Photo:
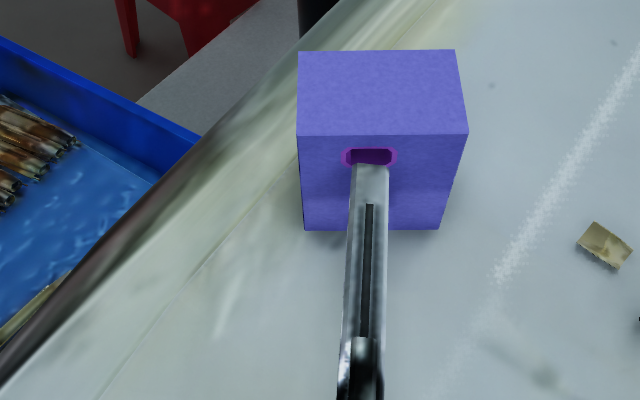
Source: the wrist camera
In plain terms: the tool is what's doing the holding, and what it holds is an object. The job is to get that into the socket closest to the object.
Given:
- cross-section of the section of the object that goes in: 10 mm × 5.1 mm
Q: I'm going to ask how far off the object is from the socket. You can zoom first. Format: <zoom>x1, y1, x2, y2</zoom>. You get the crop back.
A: <zoom>250, 120, 450, 320</zoom>
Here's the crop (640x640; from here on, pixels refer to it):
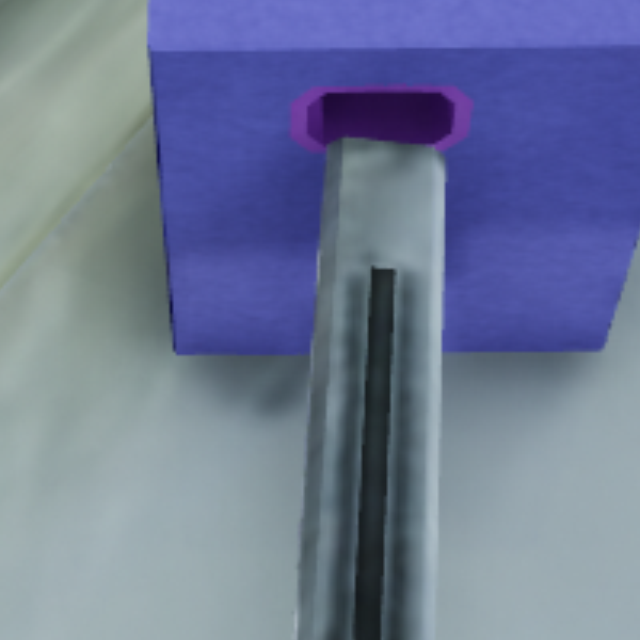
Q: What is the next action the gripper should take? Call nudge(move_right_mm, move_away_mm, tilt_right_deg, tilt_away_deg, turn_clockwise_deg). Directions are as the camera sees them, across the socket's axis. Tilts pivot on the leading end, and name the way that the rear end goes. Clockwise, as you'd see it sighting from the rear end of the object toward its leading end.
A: nudge(-0.2, 1.6, 5, 4, -5)
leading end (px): (384,159)
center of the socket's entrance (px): (380,119)
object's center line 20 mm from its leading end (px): (375,357)
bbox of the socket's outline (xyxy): [306, 91, 455, 146]
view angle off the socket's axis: 53.6 degrees
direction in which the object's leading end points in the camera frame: [0.09, -0.81, 0.58]
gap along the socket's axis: 5.5 mm
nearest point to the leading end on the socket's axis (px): (383,170)
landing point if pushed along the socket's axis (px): (381,107)
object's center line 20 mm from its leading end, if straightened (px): (396,366)
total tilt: 5.9 degrees
